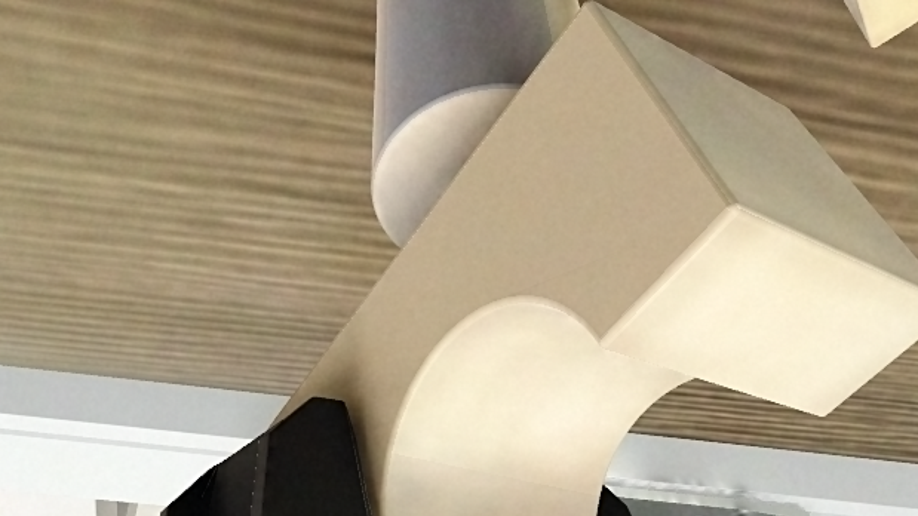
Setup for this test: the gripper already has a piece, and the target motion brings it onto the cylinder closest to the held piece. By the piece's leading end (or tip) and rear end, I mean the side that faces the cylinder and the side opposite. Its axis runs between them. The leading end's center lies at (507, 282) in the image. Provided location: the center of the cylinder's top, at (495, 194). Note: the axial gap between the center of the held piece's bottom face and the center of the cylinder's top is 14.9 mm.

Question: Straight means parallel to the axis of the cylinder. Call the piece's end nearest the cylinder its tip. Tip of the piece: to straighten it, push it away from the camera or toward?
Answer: Away
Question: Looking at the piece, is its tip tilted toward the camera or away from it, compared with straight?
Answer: toward
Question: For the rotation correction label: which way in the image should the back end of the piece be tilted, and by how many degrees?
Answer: Left, 13°
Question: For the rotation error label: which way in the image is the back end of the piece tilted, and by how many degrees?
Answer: Right, 13°
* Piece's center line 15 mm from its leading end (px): (552, 382)
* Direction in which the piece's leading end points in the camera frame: [-0.22, -0.70, 0.68]
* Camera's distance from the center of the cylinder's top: 12.6 cm
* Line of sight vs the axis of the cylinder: 39°
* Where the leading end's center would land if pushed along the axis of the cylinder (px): (497, 197)
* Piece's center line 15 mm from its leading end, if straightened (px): (518, 384)
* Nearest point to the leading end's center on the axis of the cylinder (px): (504, 278)
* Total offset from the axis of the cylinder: 1 mm
